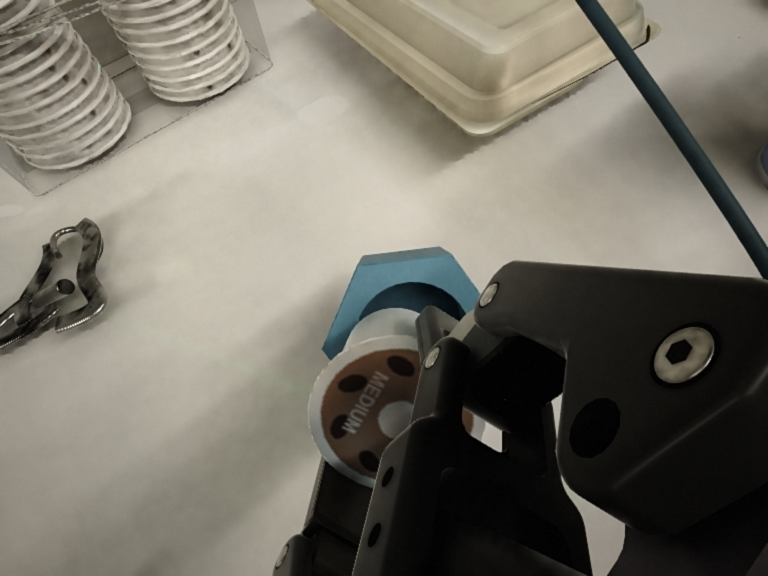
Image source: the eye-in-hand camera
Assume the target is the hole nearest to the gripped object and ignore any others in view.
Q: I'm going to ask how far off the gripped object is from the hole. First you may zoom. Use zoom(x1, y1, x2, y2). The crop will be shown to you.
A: zoom(270, 260, 510, 500)
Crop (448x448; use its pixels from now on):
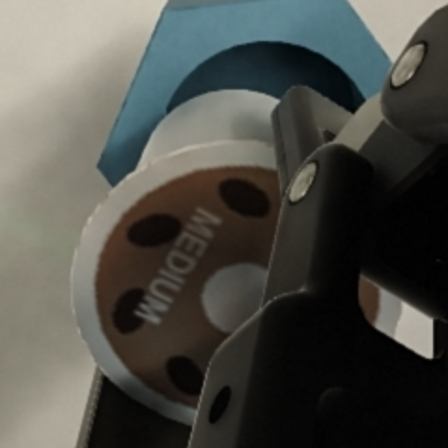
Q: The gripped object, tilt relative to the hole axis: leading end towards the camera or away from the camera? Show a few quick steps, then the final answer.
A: If it were straight, the gripped object would be seen about 17° from end-on
It's seen about 25° from end-on
Its rear end leans 25 - 17 = 8° away from the camera, so its leading end points towards the camera
Answer: Towards
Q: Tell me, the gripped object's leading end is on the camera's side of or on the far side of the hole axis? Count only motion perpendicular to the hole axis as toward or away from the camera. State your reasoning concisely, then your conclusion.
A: Leading end at (234, 172), hole at (267, 148)
Gap along the axis ≈ 3.8 mm
Pushed straight in, it lands at (233, 166)
Its miss has a component of 14.3 px away from the camera
Scale that way ≈ 4.69 px/mm
Offset = 14.3 / 4.69 = 3.0 mm
Answer: Far side
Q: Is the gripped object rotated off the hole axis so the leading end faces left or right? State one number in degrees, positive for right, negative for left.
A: 1
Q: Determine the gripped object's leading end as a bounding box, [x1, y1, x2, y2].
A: [143, 87, 324, 252]
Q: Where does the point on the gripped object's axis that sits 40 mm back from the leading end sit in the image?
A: (236, 281)
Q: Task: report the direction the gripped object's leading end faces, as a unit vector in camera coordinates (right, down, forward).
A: [0.01, -0.30, 0.95]
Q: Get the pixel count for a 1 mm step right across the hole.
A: 4.9
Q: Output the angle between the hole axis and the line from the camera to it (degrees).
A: 16 degrees
